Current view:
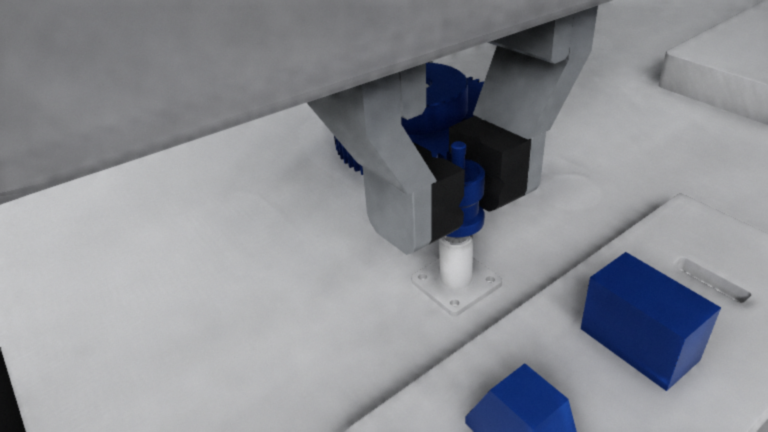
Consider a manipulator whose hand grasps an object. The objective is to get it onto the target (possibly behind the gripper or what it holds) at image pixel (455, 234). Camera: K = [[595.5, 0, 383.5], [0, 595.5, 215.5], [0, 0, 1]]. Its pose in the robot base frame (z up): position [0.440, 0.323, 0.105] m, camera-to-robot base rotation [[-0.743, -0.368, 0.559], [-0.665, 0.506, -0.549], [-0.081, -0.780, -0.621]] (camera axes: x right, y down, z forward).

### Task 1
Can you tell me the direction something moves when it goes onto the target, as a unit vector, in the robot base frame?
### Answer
[0.00, 0.00, -1.00]
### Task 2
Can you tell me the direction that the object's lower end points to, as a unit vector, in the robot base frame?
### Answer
[-0.01, 0.06, -1.00]
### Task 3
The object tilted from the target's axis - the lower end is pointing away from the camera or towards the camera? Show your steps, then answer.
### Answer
Lower end at (456, 221)
20 mm back along its center line: (458, 150)
If it were straight, that would be at (455, 153)
The difference has a component of 2.7 px away from the camera
At about 2.4 px/mm, that's 2.7 / 2.4 = 1.1 mm
Its top leans asin(1.1 / 20) = 3° that way, so its lower end points towards the camera
=> towards
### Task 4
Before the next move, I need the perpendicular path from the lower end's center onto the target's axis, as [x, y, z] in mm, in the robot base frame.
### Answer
[-1.4, 2.1, 0.0]
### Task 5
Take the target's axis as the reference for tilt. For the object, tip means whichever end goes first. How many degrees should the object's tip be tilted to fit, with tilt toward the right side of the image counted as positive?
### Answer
2°
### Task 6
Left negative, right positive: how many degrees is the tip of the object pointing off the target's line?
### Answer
-2°
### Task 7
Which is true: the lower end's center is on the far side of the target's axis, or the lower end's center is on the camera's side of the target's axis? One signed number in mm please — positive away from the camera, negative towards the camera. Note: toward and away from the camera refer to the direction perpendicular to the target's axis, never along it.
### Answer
2.5
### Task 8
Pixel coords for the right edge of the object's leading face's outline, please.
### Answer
(484, 222)
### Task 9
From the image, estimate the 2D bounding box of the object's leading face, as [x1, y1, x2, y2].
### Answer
[428, 206, 484, 238]
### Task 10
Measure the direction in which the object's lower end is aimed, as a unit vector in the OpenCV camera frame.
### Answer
[0.04, 0.81, 0.58]
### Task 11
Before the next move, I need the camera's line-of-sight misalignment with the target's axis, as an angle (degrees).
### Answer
49
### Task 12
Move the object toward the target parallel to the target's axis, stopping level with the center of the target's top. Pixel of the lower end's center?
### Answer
(456, 228)
